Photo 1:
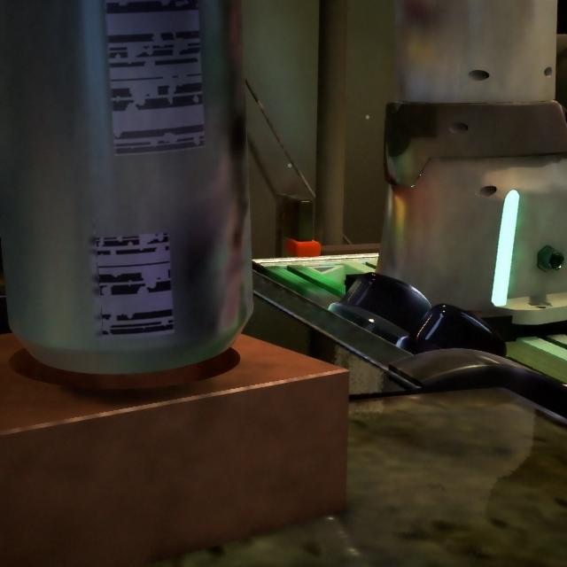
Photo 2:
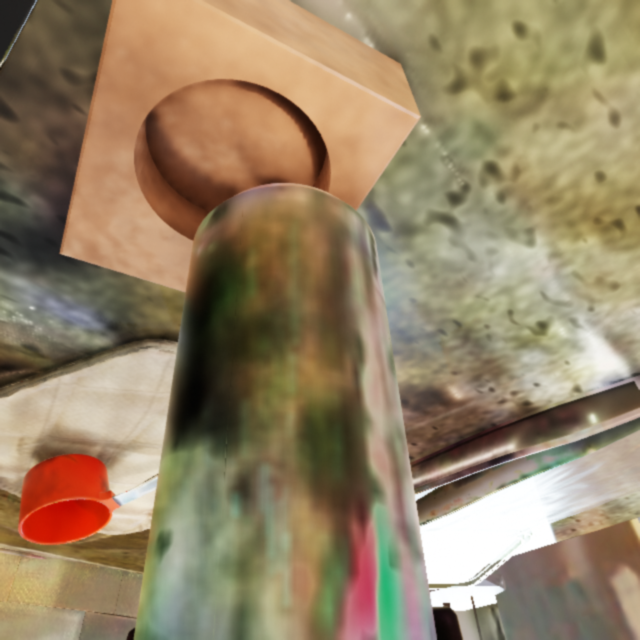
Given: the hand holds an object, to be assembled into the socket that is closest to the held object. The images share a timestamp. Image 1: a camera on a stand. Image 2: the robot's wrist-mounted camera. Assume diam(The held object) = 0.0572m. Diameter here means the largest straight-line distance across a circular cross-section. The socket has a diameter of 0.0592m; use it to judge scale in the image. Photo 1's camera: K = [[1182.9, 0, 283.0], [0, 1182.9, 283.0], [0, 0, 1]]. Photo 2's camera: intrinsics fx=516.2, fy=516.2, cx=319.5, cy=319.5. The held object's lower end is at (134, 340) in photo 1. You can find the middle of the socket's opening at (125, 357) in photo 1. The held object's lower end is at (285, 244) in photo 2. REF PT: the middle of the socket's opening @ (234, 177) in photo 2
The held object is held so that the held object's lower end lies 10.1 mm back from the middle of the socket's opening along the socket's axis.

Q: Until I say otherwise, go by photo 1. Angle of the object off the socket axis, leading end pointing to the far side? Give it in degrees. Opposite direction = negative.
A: 4
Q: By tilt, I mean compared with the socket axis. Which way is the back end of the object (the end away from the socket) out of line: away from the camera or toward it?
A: Toward it
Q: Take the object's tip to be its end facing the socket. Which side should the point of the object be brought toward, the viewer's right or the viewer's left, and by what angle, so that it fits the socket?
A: The viewer's left, 3°
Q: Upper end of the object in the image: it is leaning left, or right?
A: left
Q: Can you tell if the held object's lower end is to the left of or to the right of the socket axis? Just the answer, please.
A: right
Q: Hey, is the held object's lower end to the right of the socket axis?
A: yes
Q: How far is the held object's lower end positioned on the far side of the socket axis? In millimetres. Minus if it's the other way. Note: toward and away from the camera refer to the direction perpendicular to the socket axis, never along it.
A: -24
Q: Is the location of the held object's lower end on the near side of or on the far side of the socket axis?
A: near side
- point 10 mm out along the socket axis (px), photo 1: (125, 319)
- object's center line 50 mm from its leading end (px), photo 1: (120, 131)
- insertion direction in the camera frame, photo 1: [-0.01, 0.98, 0.18]
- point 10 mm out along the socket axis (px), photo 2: (232, 195)
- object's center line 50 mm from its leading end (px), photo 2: (286, 378)
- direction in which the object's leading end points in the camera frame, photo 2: [-0.04, -0.80, 0.60]
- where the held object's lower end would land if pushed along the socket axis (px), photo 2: (285, 224)
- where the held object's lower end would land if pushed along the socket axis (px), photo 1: (134, 381)
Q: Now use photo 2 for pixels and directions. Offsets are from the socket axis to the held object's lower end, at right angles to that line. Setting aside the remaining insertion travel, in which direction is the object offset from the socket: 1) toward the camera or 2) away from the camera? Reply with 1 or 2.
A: 2
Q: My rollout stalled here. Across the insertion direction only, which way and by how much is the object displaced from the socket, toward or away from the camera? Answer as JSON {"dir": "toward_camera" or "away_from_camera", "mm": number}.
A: {"dir": "away_from_camera", "mm": 17}
